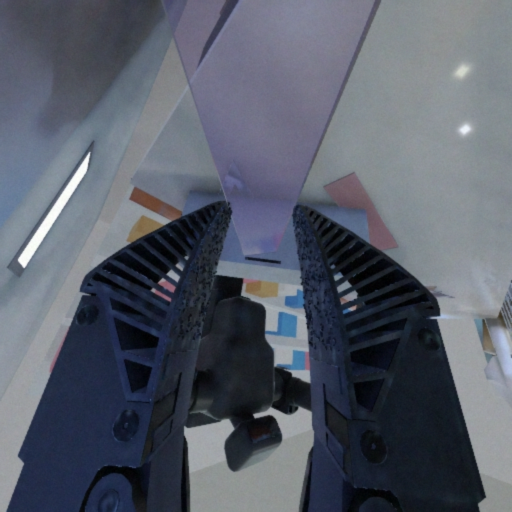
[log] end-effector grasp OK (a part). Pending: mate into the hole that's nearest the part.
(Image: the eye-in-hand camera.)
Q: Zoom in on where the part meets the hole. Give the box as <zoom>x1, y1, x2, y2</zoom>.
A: <zoom>210, 130, 380, 300</zoom>
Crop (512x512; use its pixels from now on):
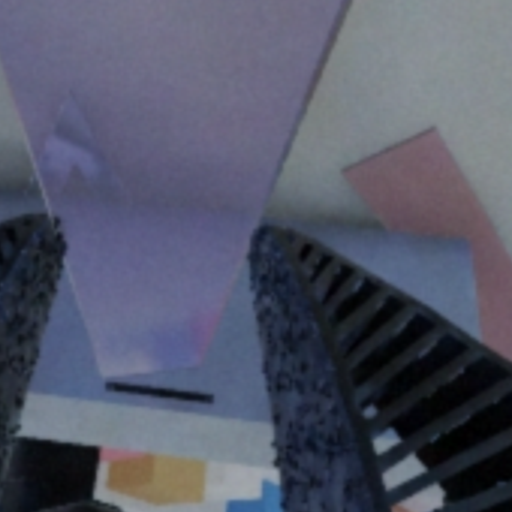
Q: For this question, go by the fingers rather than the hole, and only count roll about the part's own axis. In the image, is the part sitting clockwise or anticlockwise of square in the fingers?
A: anticlockwise
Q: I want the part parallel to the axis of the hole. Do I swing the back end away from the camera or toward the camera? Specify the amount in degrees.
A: away, 11°
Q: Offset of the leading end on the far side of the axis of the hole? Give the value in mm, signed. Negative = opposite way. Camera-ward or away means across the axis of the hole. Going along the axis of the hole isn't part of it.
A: 1.5
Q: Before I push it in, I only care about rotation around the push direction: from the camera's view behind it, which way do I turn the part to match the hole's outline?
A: Clockwise
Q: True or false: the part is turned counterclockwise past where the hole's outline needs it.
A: True
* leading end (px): [150, 372]
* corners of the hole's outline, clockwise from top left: [113, 382], [205, 394], [205, 402], [111, 390]
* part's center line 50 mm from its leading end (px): [153, 319]
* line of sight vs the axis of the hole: 22°
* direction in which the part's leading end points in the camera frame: [0.01, 0.21, 0.98]
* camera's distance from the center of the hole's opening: 18.0 cm
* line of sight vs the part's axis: 13°
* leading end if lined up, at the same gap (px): [160, 377]
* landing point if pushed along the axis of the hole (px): [149, 387]
